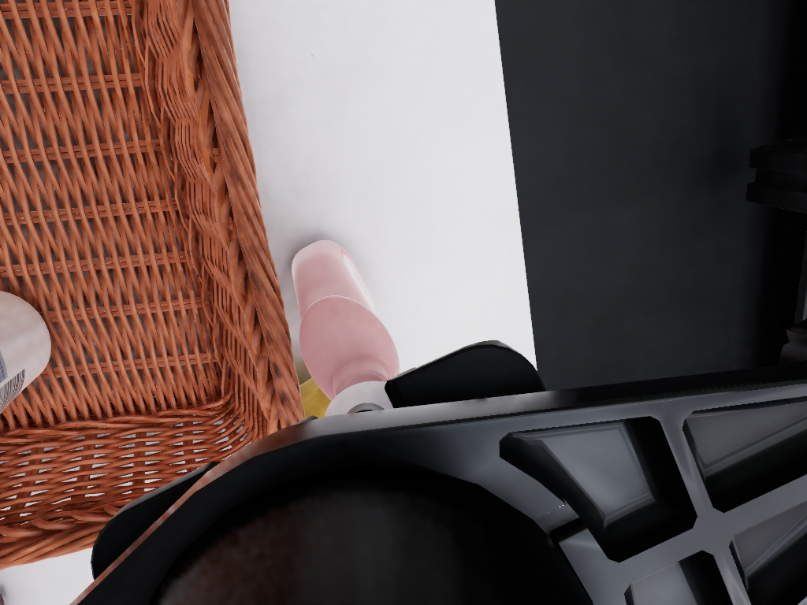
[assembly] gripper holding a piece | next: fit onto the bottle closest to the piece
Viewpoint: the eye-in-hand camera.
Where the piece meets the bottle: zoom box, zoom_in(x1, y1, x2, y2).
zoom_in(320, 350, 460, 490)
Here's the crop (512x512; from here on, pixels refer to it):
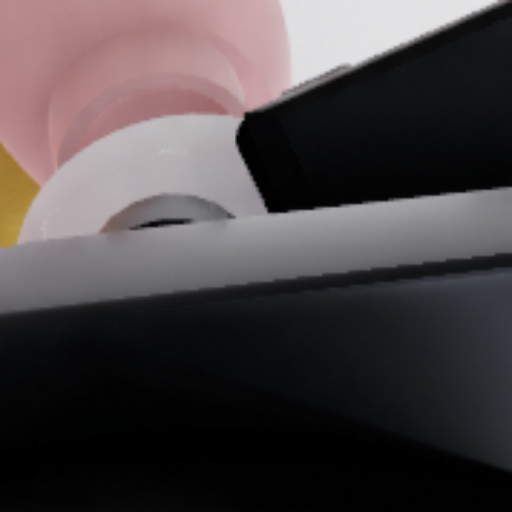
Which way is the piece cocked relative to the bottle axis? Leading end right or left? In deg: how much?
Right, 4 degrees
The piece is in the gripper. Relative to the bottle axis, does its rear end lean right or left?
Left
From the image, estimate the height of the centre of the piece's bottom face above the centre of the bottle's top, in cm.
1.46 cm
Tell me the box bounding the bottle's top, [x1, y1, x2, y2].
[57, 72, 260, 251]
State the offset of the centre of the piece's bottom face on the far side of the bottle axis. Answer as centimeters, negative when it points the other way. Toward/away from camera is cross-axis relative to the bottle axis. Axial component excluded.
-0.06
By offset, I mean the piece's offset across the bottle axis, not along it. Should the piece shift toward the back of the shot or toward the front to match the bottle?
Toward the back
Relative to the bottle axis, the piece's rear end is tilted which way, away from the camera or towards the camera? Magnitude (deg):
Away, 4 degrees
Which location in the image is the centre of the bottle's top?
(160, 163)
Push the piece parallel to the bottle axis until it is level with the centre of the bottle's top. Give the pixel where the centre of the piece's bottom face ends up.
(159, 157)
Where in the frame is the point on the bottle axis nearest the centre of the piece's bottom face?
(184, 253)
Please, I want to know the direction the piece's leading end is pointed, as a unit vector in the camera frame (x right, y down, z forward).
[-0.17, -0.43, 0.88]
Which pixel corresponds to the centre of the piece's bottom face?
(183, 247)
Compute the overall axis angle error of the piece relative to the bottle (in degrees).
5 degrees
